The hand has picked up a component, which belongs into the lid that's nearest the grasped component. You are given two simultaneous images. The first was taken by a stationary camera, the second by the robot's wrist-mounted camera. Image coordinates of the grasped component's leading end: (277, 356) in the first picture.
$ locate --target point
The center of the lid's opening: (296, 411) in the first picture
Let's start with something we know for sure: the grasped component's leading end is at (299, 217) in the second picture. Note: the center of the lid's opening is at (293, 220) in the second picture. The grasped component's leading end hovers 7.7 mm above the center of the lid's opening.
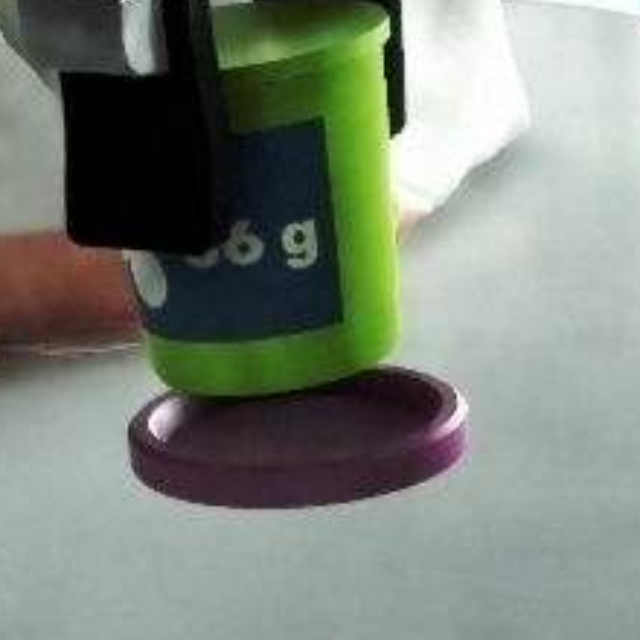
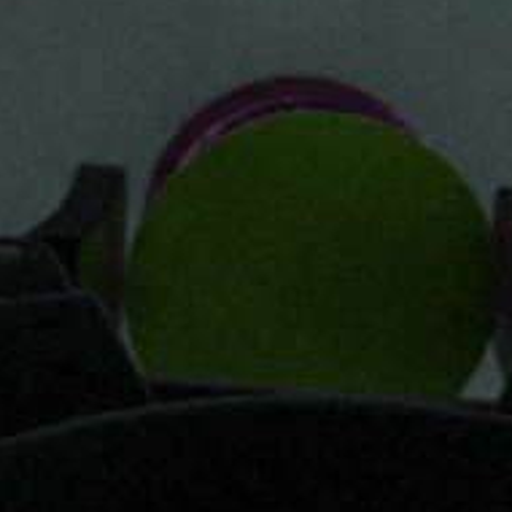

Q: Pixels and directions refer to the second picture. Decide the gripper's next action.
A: Swing the component's tail end 4° to the far side, pivoting on its leading end. Shift the component 3 mm to the far side. Then guide it straight in.
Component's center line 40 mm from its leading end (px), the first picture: (237, 81)
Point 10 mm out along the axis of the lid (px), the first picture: (291, 343)
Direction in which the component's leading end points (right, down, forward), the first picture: [0.14, 0.96, 0.23]
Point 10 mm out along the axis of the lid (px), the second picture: (294, 238)
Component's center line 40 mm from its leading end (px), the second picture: (298, 285)
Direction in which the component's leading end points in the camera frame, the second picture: [0.04, -0.10, 0.99]
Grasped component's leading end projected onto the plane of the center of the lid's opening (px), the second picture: (298, 204)
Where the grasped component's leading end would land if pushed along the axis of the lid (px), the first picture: (281, 408)
